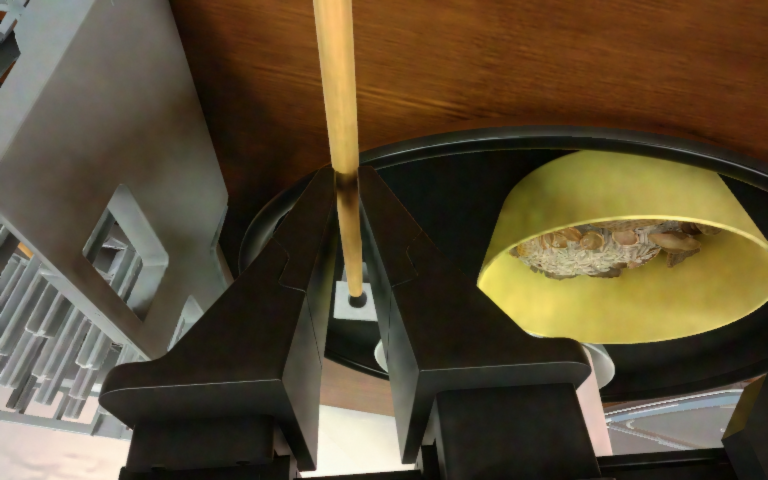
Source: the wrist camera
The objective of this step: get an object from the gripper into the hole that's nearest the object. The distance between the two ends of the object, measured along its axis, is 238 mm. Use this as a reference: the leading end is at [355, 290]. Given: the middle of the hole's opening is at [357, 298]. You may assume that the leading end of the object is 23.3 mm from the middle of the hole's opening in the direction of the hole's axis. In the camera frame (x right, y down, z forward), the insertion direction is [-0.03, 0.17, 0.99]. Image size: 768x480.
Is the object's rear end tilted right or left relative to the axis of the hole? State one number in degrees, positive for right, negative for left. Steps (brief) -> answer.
Leading end at [355, 290]
50 mm back along its center line: [353, 258]
If it were straight, that would be at [352, 282]
The difference has a component of 0.5 px right
At about 2.41 px/mm, that's 0.5 / 2.41 = 0.2 mm
Its rear end leans asin(0.2 / 50) = 0° that way
Answer: 0

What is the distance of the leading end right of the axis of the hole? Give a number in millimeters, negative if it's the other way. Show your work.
Leading end at [355, 290], hole at [357, 298]
Gap along the axis ≈ 23.3 mm
Pushed straight in, it lands at [356, 293]
Its miss has a component of 0.7 px left
Scale that way ≈ 1.8 px/mm
Offset = 0.7 / 1.8 = 0.4 mm
Answer: -0.4

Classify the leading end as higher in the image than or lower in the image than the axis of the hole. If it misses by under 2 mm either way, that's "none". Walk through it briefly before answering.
Leading end at [355, 290], hole at [357, 298]
Gap along the axis ≈ 23.3 mm
Pushed straight in, it lands at [356, 293]
Its miss has a component of 4.6 px up in the image
Scale that way ≈ 1.81 px/mm
Offset = 4.6 / 1.81 = 2.5 mm
Answer: higher

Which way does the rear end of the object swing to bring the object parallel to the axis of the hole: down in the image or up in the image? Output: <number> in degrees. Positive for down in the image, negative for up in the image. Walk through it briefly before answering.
Leading end at [355, 290]
50 mm back along its center line: [353, 258]
If it were straight, that would be at [352, 282]
The difference has a component of 24.0 px up in the image
At about 2.4 px/mm, that's 24.0 / 2.4 = 10.0 mm
Its rear end leans asin(10.0 / 50) = 12° that way, so its leading end points down in the image
Answer: +12
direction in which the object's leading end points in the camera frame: [-0.03, 0.36, 0.93]
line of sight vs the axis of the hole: 3°
